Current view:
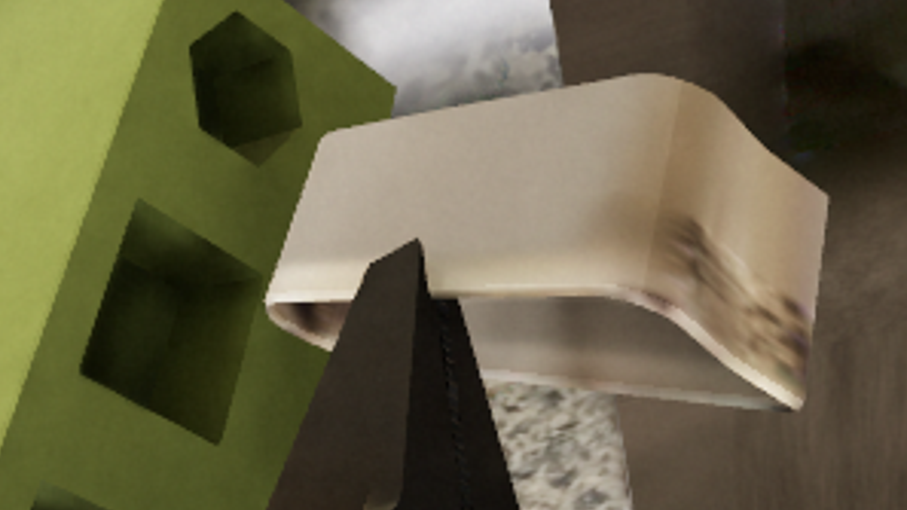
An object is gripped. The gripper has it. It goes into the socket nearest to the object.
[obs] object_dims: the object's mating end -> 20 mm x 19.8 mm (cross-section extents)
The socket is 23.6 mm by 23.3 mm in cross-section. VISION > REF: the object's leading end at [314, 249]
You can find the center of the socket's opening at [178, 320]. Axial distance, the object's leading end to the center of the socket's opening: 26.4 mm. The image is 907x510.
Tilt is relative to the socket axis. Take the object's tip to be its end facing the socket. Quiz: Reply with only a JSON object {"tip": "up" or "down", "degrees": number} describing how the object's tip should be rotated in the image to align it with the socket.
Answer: {"tip": "down", "degrees": 7}
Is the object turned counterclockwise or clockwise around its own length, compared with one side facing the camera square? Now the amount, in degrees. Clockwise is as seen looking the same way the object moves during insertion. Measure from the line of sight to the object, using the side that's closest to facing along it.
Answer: 25° clockwise
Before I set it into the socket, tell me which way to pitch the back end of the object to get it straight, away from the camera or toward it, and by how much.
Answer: Away from the camera by 6°
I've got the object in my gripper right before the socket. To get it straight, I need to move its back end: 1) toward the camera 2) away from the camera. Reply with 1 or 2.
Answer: 2
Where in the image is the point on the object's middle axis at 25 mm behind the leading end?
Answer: [472, 247]
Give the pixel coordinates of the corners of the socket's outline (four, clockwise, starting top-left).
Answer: [137, 196], [264, 275], [220, 447], [77, 372]
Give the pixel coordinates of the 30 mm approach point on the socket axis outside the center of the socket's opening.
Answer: [344, 291]
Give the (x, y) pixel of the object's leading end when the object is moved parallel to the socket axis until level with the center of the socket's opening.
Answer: [172, 279]
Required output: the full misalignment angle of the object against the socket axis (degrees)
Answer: 9
